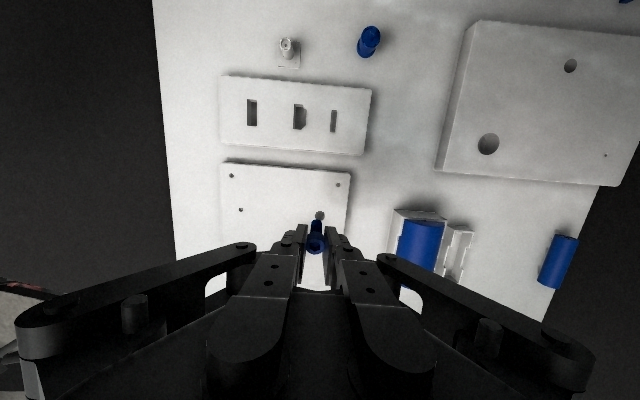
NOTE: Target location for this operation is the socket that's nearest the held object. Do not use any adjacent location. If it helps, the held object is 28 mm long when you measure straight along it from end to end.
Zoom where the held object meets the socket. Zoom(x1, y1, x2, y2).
zoom(270, 180, 370, 280)
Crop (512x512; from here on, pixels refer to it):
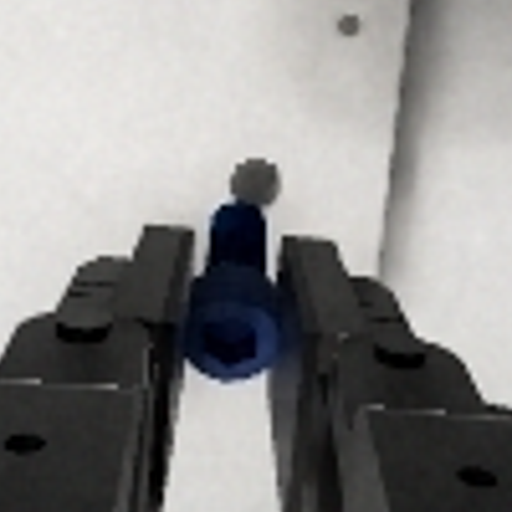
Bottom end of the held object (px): (238, 222)
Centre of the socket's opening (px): (256, 184)
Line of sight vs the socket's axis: 19°

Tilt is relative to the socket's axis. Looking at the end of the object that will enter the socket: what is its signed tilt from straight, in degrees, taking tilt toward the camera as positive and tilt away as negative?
11°

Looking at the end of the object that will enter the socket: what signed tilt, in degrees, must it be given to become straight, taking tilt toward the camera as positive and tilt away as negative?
-11°
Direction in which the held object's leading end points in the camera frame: [0.02, -0.42, 0.91]

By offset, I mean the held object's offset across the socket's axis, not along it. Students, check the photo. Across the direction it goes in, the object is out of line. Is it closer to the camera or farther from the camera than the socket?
Closer

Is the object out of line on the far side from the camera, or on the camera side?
On the camera side, 2.7 mm.
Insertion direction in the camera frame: [-0.01, -0.24, 0.97]
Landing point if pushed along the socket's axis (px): (240, 169)

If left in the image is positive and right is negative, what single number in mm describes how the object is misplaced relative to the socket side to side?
+2.7 mm

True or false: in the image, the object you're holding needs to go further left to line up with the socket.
False
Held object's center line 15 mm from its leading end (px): (234, 281)

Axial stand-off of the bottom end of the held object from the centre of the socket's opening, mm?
Hard to tell from this far: roughly 12 to 30 mm. A closer look would help.
